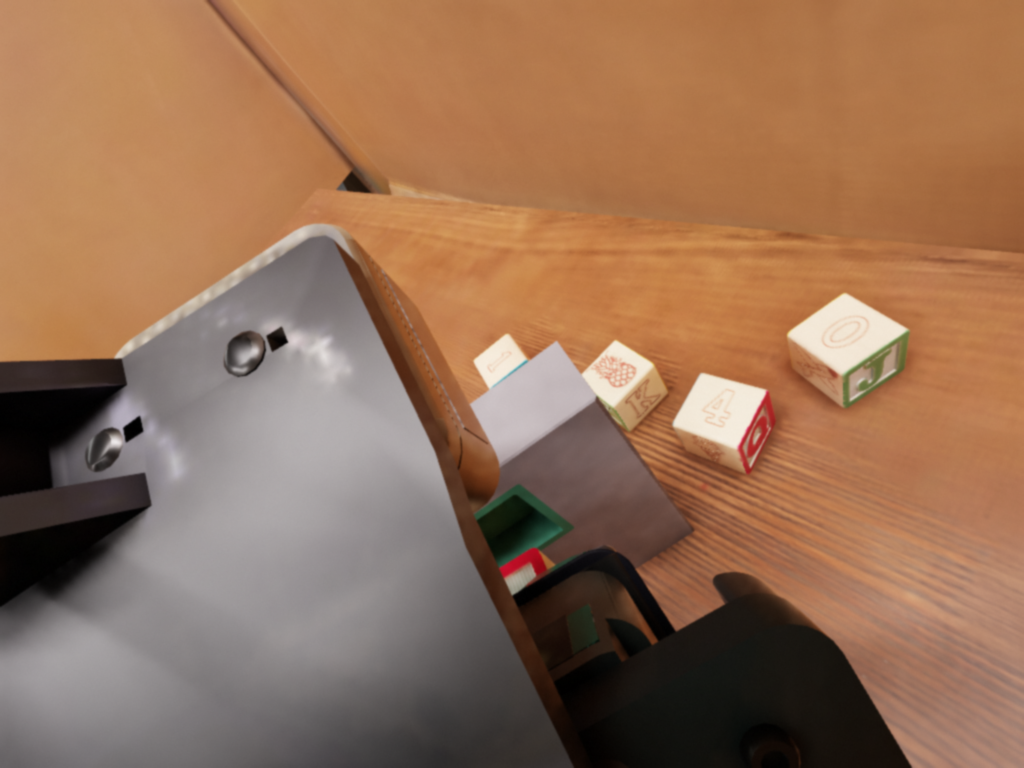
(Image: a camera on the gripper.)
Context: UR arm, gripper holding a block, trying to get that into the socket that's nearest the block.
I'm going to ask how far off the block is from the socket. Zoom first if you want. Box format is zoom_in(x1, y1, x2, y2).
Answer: zoom_in(370, 370, 630, 630)
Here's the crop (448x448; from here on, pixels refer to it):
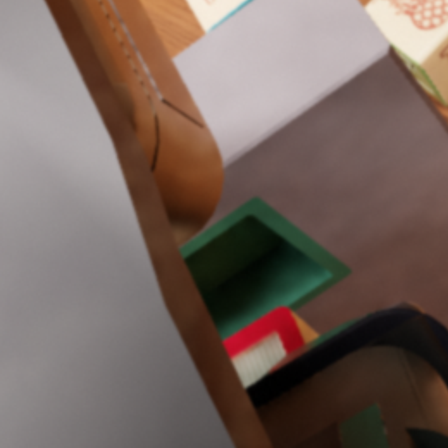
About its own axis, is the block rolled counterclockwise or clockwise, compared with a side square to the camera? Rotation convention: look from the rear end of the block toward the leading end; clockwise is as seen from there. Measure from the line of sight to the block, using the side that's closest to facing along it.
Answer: Counterclockwise
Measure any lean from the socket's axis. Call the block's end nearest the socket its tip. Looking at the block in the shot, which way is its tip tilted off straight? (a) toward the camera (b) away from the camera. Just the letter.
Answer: b
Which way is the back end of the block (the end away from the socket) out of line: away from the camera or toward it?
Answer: Toward it
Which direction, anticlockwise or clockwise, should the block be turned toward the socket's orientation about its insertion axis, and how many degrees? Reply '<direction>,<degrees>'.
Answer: anticlockwise,4
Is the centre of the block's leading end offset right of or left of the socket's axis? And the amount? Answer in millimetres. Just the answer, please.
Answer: Right, 0.2 mm
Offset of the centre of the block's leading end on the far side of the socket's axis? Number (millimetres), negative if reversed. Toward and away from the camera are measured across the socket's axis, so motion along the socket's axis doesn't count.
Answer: 2.7
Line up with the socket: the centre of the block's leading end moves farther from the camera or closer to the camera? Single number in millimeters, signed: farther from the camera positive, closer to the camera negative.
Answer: -2.7
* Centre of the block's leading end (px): (252, 372)
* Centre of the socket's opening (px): (222, 295)
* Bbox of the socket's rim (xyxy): [96, 213, 334, 364]
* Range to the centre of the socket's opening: 17.3 cm
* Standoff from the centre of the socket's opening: 15.2 mm
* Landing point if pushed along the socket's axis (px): (226, 302)
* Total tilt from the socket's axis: 3°
